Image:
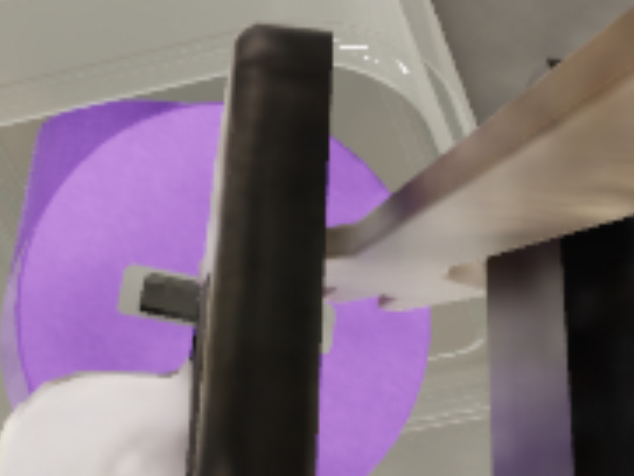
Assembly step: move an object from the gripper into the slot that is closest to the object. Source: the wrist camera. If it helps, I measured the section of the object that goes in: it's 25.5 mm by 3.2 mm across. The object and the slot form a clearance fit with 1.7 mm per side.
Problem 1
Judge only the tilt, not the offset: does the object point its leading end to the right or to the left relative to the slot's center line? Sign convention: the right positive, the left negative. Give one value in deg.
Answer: 5
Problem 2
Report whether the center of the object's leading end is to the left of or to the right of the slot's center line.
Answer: left
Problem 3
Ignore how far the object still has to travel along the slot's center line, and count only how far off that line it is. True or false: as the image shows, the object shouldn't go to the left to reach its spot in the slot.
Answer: True
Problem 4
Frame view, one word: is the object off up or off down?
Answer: down
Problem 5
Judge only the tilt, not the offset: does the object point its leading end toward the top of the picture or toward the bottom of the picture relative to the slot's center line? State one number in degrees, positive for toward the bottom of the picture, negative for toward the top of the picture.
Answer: -4
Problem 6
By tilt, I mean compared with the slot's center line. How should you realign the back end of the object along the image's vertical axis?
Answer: Tilt it up
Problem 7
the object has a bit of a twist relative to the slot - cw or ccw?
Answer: ccw
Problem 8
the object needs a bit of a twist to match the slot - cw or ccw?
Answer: cw
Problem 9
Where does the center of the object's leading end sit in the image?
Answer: [300, 285]
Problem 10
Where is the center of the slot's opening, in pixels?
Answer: [227, 308]
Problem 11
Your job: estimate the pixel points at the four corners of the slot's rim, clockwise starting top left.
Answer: [145, 271], [316, 305], [310, 345], [137, 311]
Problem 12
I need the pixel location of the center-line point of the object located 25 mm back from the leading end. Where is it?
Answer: [332, 271]
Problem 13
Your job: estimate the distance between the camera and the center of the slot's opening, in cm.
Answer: 29.0 cm
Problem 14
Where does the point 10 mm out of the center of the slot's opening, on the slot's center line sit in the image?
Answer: [239, 301]
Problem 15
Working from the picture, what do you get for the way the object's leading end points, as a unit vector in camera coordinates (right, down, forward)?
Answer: [-0.10, 0.28, 0.96]
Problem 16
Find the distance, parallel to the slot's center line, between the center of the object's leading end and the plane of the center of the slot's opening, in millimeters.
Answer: Hard to tell when looking along the axis: about 73 to 103 mm. A look from the side would settle it.
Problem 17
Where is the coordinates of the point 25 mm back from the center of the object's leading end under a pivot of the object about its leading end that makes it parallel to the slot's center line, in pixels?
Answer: [352, 255]
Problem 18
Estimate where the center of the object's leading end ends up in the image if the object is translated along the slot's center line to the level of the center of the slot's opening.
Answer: [192, 349]
